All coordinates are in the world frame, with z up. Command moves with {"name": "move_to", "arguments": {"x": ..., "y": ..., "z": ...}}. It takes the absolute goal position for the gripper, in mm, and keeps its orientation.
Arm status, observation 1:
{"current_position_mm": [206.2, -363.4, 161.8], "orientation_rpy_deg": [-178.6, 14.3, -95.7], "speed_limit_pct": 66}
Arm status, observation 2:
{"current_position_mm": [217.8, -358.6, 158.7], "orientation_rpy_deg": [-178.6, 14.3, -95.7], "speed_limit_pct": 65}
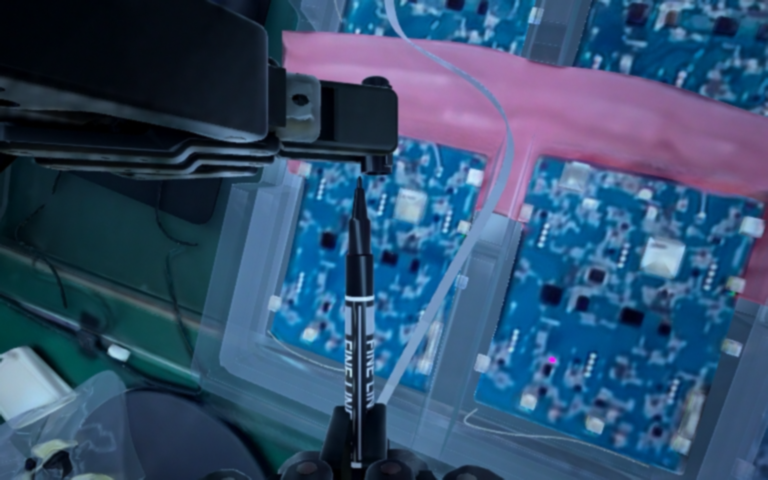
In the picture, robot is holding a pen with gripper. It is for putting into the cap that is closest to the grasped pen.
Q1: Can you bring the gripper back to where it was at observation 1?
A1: {"name": "move_to", "arguments": {"x": 206.2, "y": -363.4, "z": 161.8}}
